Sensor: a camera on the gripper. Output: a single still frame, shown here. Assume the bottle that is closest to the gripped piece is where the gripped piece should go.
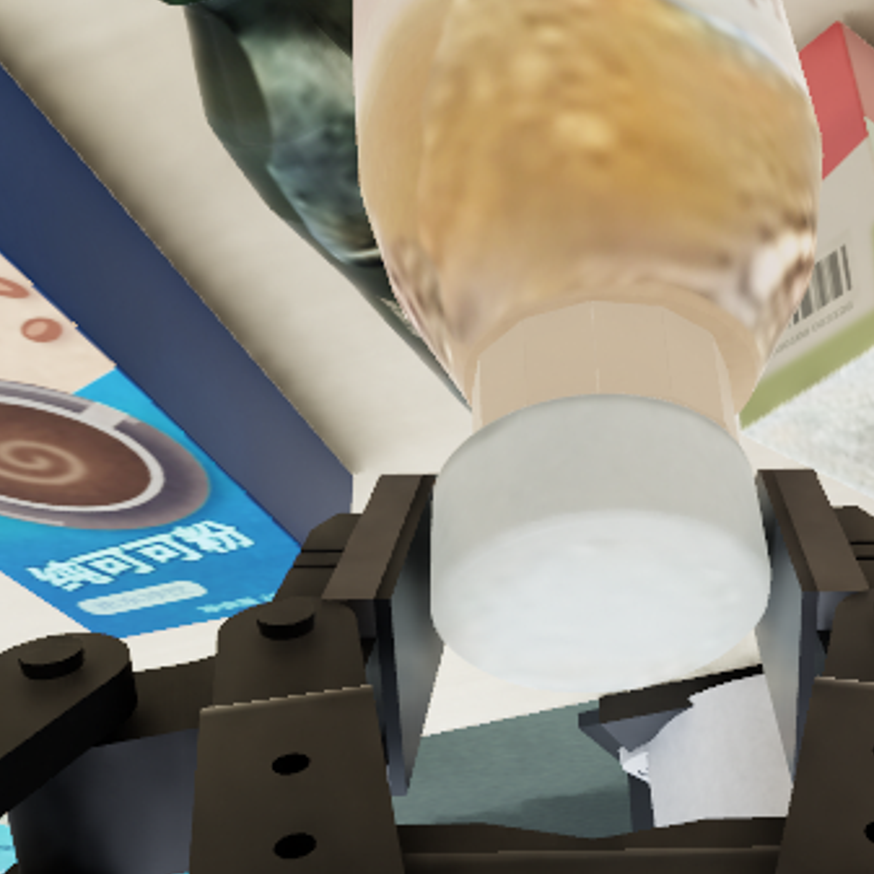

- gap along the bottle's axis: 5 mm

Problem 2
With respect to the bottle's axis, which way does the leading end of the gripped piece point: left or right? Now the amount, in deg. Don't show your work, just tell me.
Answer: left, 1°
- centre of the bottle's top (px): (607, 470)
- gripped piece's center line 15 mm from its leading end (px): (602, 601)
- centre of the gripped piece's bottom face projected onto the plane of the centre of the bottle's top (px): (591, 462)

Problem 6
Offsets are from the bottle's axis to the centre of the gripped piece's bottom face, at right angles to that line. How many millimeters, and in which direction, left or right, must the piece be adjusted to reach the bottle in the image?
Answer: 2 mm, right

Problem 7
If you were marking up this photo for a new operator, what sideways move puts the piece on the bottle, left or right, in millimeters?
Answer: Right, 2 mm
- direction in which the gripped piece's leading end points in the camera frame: [-0.09, -0.79, 0.61]

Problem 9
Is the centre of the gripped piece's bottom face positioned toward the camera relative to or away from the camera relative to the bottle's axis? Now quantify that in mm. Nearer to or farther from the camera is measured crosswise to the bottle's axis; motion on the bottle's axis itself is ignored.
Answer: toward, 2 mm

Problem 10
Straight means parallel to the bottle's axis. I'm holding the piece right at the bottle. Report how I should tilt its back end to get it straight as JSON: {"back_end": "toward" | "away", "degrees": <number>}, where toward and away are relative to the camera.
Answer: {"back_end": "away", "degrees": 5}

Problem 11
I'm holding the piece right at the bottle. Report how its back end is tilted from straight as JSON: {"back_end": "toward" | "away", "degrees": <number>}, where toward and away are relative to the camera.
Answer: {"back_end": "toward", "degrees": 5}
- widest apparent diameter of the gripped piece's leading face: 320 px
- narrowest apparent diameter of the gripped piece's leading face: 193 px
